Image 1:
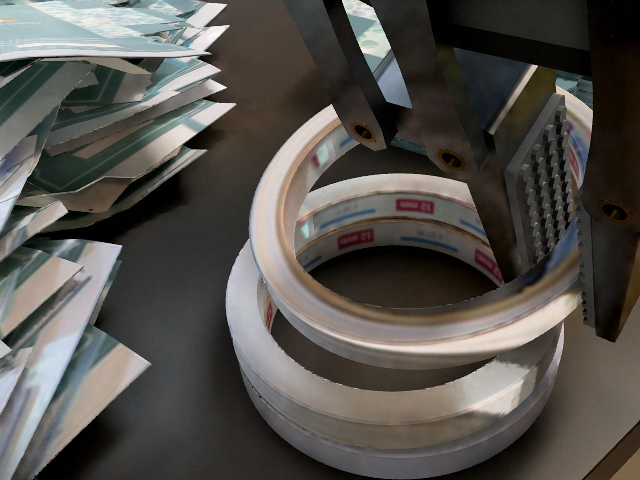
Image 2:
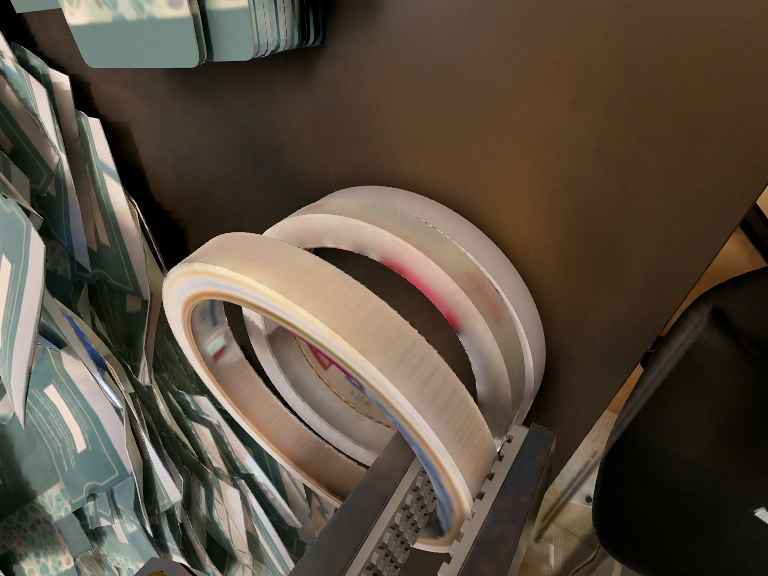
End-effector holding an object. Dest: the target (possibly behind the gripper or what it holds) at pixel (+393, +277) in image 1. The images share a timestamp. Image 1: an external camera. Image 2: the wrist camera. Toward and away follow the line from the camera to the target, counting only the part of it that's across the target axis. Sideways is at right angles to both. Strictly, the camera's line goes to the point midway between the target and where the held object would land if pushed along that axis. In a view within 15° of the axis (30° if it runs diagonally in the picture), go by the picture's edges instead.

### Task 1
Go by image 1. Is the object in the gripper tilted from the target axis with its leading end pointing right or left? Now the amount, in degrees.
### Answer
right, 9 deg
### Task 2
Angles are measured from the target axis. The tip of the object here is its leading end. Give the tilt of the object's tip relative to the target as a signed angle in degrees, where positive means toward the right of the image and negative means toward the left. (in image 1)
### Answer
+9°
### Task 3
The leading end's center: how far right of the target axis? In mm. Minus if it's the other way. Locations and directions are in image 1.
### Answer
10.0
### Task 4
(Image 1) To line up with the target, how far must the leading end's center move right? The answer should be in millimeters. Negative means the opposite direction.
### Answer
-10.0
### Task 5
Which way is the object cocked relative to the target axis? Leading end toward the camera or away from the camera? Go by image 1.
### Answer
away
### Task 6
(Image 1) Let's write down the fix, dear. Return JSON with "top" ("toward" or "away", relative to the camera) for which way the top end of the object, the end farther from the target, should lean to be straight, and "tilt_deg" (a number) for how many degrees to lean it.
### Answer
{"top": "away", "tilt_deg": 6}
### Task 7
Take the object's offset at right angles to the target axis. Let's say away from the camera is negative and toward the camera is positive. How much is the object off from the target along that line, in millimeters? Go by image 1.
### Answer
-5.6 mm
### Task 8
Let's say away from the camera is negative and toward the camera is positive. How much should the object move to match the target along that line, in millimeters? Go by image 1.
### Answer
+5.6 mm
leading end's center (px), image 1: (431, 214)
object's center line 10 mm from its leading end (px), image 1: (426, 188)
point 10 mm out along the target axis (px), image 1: (393, 252)
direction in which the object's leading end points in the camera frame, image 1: [0.24, 0.63, 0.74]
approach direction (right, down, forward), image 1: [0.07, 0.72, 0.69]
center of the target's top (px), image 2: (358, 364)
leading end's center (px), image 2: (333, 387)
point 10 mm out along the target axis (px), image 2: (338, 385)
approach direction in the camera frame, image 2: [0.51, -0.50, 0.70]
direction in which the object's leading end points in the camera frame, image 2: [0.56, -0.61, 0.55]
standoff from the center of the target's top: 19.3 mm
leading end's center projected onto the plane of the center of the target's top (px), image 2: (372, 344)
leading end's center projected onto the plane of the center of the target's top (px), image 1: (428, 264)
